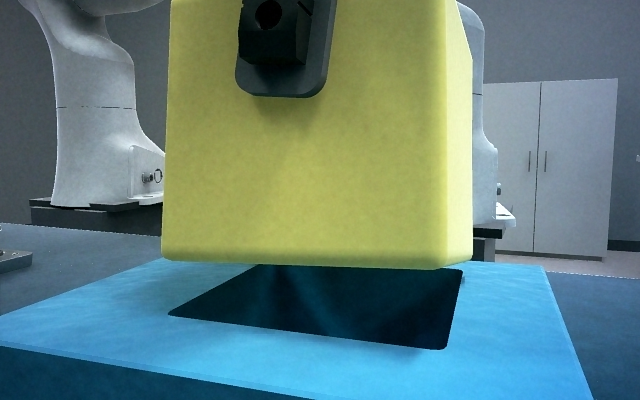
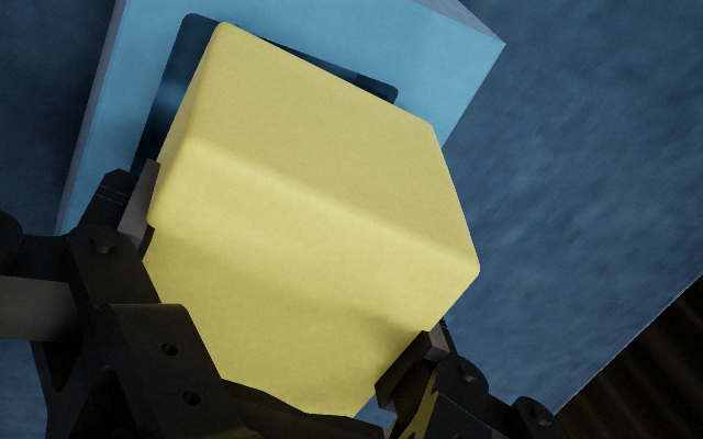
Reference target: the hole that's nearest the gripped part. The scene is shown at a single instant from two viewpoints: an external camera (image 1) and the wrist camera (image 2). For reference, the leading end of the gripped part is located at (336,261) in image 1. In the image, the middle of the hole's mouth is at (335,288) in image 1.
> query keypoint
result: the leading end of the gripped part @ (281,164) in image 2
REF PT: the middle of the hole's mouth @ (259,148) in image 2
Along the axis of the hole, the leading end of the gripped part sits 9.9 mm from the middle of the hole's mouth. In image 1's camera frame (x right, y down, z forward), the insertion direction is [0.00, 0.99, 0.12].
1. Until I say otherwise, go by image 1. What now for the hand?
Swing the gripped part's back end 12 deg to the near side, pivoting on its leading end. Turn it 3 deg counterclockwise, as seen from its back end. Move the gripped part 6 mm to the far side. Then push it straight in.
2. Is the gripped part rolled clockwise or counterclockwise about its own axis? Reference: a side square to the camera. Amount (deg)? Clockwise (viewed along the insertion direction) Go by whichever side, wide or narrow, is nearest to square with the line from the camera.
19 deg clockwise
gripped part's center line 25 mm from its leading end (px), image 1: (337,175)
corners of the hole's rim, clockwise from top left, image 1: (162,315), (275,254), (464,269), (445,351)
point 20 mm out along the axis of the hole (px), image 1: (335,223)
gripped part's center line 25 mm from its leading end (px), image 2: (277,209)
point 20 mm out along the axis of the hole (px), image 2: (267,183)
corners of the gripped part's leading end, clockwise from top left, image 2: (219,15), (433,123), (327,275), (139,203)
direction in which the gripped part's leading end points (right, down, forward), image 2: [-0.05, -0.59, 0.81]
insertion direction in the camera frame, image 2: [-0.25, -0.61, 0.75]
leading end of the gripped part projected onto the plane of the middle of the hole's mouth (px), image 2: (276,148)
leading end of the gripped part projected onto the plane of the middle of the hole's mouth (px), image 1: (336,294)
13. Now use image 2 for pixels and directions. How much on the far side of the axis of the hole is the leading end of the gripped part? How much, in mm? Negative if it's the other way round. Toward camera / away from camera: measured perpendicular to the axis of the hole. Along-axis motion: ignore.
+2
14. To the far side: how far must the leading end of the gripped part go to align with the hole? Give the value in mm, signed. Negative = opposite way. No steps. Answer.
-2
